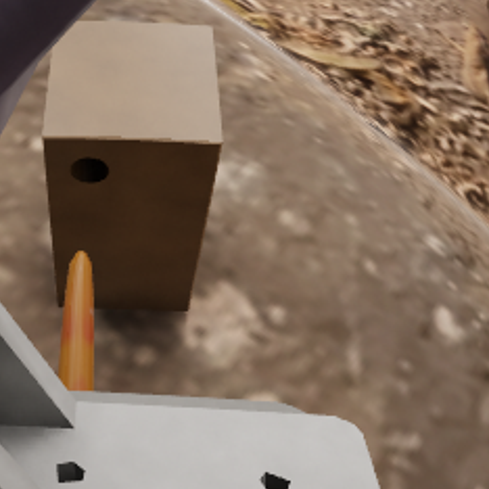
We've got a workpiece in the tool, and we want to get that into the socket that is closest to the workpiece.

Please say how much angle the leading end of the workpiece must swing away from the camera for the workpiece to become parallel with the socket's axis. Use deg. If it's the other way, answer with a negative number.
9
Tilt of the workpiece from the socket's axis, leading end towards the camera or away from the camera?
Towards
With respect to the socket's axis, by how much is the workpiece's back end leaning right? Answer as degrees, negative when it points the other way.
0
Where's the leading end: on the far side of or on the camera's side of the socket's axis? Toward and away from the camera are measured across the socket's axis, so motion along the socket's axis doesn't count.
Far side
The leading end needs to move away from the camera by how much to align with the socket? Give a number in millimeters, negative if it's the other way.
-2.1
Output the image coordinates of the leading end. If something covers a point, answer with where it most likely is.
(81, 253)
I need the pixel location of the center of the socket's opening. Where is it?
(89, 170)
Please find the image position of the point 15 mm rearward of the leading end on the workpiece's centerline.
(78, 320)
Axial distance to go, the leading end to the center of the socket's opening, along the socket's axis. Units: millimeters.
21.2 mm
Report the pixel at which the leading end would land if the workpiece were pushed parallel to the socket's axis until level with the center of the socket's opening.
(85, 176)
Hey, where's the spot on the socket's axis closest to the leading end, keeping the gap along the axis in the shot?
(85, 247)
